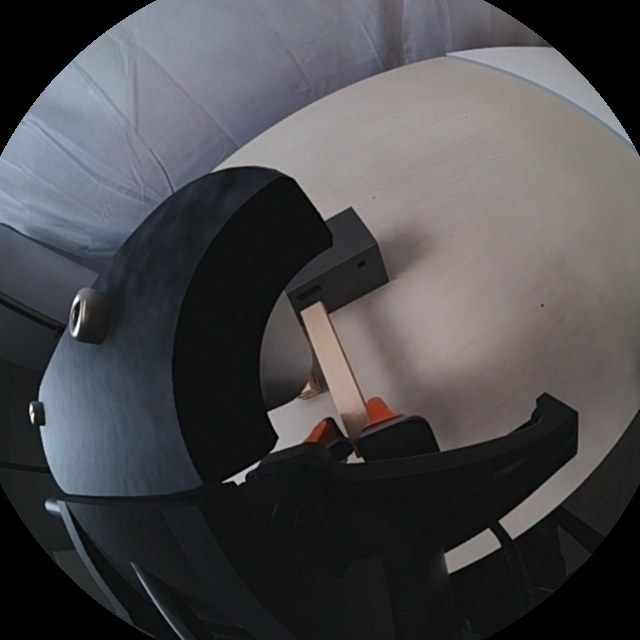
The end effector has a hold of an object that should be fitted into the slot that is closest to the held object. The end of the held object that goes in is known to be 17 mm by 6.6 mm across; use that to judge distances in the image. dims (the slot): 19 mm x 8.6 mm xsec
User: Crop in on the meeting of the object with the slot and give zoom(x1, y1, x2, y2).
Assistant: zoom(240, 260, 380, 400)
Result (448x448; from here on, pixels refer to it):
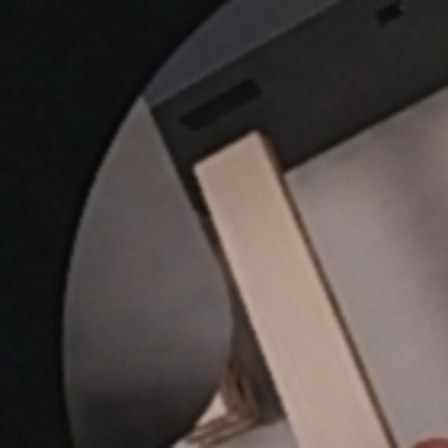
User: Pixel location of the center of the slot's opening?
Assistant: (221, 106)
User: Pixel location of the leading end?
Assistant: (230, 152)
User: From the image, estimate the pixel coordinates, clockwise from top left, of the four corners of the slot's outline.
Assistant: (176, 119), (250, 77), (265, 93), (193, 133)
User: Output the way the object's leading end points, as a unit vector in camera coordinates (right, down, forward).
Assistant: [-0.34, -0.84, 0.43]
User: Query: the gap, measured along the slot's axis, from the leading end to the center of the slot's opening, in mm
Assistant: 8.2
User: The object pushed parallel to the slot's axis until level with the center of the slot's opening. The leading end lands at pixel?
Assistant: (219, 123)
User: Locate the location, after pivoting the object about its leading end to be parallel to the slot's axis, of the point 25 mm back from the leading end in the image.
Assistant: (268, 247)
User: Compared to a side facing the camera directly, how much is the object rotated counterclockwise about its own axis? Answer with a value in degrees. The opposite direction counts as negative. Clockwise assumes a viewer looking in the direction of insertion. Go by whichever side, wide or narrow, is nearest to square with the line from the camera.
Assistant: 16
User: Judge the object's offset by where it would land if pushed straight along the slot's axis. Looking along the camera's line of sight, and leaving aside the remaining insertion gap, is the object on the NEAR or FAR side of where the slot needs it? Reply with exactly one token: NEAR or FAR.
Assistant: FAR
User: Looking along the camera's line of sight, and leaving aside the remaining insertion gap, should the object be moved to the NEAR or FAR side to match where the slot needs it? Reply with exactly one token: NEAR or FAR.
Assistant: NEAR
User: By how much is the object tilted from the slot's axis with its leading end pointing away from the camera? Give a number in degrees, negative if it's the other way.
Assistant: -1
